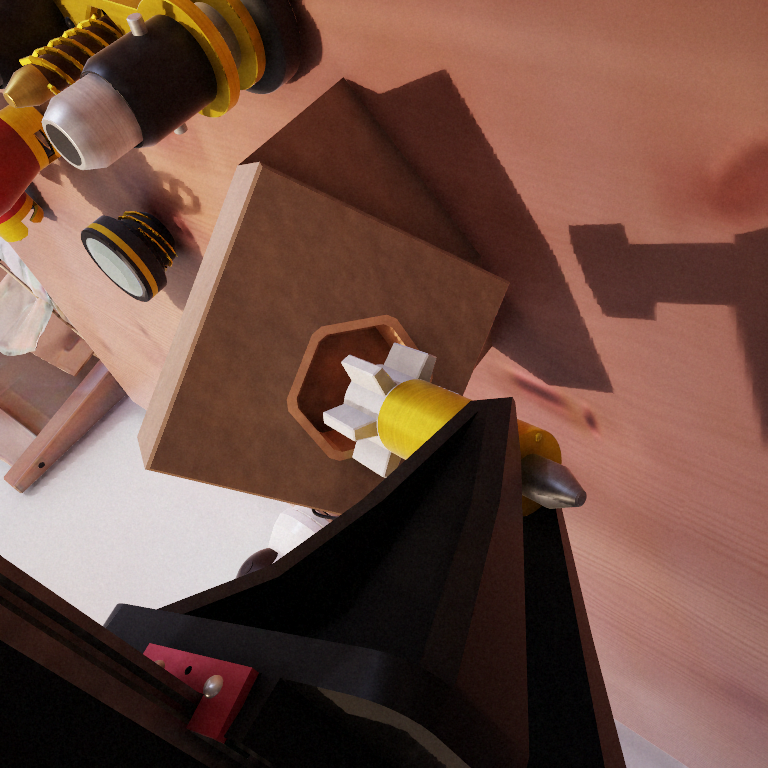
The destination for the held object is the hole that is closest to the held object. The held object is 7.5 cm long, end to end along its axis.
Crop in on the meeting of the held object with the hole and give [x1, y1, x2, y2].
[280, 180, 710, 610]
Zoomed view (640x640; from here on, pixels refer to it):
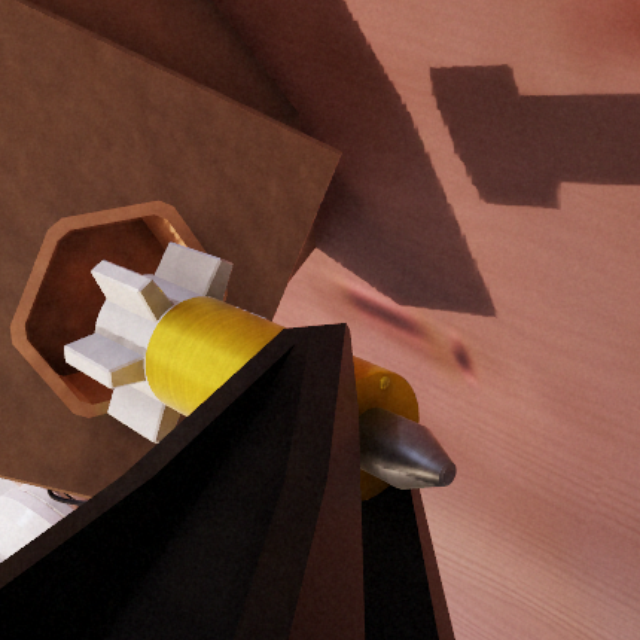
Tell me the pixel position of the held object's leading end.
(141, 328)
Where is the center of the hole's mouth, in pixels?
(123, 310)
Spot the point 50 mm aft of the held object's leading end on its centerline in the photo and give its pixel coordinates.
(318, 412)
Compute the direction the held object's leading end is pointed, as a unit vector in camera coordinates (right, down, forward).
[-0.53, -0.23, 0.81]
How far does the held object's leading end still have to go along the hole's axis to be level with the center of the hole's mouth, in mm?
10.7 mm
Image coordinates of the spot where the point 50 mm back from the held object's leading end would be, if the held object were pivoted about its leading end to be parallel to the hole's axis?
(275, 421)
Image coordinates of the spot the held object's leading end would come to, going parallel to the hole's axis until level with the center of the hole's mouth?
(120, 313)
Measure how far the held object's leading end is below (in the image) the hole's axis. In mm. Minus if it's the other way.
0.5
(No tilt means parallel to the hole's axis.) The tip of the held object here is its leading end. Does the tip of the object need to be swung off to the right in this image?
Yes.
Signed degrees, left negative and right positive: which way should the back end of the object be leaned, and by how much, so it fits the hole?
-9°
